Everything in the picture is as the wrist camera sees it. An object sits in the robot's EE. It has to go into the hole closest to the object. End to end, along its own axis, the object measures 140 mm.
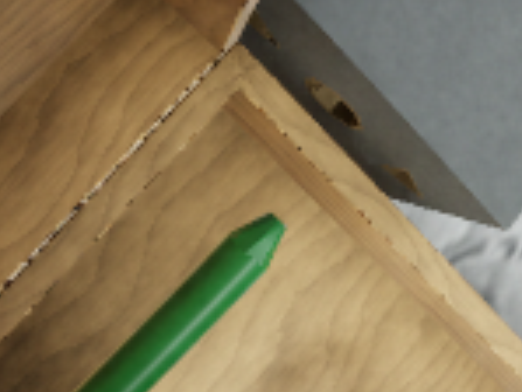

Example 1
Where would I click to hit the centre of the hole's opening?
[333, 104]

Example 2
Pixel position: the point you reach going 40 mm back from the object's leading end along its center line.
[119, 383]

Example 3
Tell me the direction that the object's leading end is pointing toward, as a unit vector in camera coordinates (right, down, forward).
[0.69, -0.72, 0.11]

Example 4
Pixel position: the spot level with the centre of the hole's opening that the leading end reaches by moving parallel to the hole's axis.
[361, 123]

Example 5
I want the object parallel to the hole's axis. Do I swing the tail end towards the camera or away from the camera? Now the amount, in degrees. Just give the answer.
towards, 5°

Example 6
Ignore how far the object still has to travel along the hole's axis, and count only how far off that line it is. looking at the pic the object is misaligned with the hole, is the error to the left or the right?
to the right

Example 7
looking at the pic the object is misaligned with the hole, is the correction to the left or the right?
to the left

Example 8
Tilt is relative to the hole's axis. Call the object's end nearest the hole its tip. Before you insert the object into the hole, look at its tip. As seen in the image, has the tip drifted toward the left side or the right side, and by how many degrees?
The right side, 2 degrees

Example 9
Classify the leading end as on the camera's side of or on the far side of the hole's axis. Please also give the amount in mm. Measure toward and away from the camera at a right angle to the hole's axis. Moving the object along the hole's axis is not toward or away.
Can't tell exactly from this view: probably between 11 mm to the camera's side and 0 mm. I'd look again from closer, or from another side.
